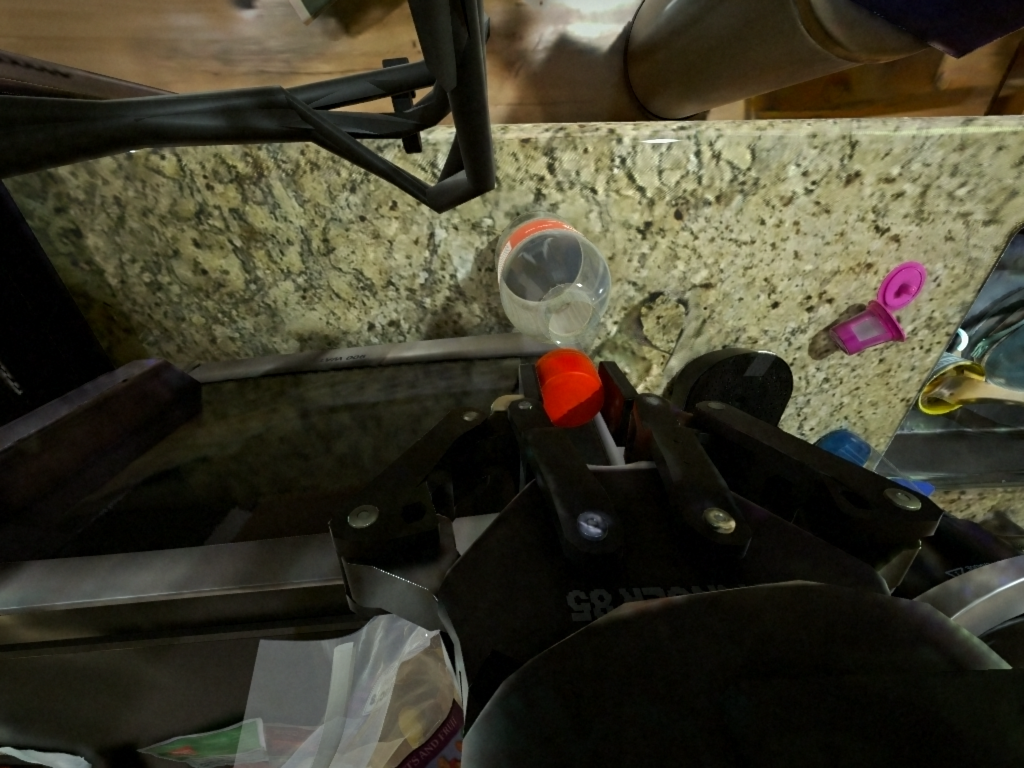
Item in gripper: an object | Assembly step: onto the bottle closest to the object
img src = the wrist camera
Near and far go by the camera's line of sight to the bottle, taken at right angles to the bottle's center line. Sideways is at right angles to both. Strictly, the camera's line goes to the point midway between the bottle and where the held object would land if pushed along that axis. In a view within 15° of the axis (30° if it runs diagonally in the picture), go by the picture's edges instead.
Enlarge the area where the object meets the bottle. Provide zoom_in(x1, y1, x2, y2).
zoom_in(420, 240, 640, 460)
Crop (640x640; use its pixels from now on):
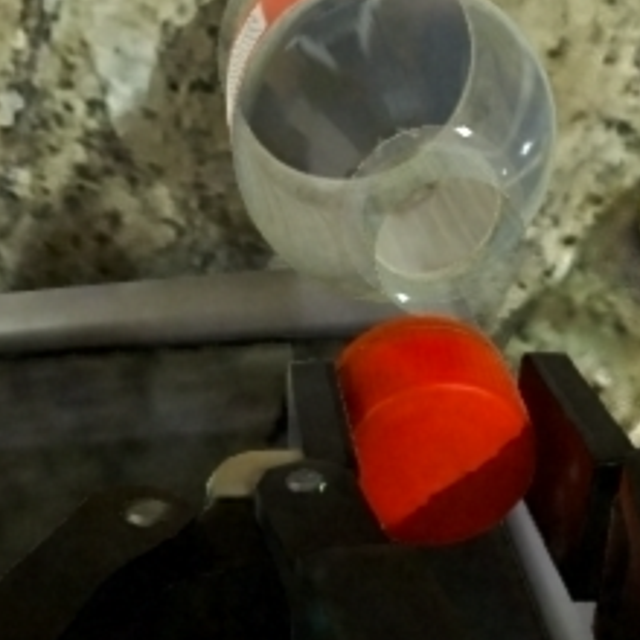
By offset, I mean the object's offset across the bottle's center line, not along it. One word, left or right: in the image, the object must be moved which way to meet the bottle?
right
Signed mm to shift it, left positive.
-14.3 mm
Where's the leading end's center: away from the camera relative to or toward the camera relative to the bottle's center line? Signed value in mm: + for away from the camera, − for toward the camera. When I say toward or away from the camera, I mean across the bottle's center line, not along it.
13.0
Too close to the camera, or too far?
Too far.
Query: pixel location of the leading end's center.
(416, 400)
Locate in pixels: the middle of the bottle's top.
(433, 219)
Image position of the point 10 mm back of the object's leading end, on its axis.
(427, 433)
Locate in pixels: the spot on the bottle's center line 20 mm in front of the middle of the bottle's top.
(455, 260)
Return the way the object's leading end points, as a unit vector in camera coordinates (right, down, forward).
[-0.04, -0.52, 0.86]
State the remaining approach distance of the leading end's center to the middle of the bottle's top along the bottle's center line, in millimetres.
34.6 mm
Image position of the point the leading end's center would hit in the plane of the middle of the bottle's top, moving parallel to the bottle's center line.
(386, 312)
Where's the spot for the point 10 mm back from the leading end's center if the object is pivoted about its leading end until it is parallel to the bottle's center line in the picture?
(427, 432)
